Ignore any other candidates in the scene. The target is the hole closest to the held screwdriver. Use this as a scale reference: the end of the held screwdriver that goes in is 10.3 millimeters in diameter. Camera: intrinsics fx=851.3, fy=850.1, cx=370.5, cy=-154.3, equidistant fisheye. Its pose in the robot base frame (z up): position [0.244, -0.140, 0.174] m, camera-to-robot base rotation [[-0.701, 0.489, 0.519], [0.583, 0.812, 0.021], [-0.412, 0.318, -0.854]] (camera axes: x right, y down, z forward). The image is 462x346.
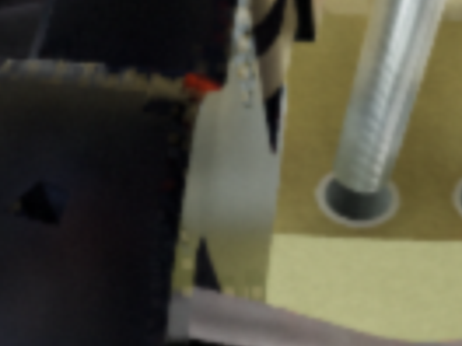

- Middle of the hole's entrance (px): (358, 196)
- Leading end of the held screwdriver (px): (361, 173)
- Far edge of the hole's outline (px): (361, 172)
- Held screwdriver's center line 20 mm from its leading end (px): (384, 91)
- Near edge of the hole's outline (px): (354, 220)
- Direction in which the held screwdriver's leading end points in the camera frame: [-0.19, 0.88, 0.43]
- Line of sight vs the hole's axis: 44 deg
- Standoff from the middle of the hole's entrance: 7.7 mm
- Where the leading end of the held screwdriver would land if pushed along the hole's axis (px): (357, 202)

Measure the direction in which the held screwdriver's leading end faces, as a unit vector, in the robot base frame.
[0.79, 0.61, -0.01]

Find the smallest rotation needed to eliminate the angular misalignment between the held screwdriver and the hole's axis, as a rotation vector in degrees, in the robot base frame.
[0, 0, 6]

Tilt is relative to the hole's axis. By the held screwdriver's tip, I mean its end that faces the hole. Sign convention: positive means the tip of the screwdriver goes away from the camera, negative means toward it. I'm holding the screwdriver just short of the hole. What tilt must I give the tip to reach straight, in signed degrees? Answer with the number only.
-3

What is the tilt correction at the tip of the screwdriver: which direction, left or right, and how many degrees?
Right, 6°

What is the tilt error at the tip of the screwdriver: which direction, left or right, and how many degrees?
Left, 6°

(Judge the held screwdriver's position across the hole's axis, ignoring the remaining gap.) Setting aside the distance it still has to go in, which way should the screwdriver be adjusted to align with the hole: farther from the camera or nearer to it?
Farther

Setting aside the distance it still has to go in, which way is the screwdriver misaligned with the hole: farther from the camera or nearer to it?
Nearer
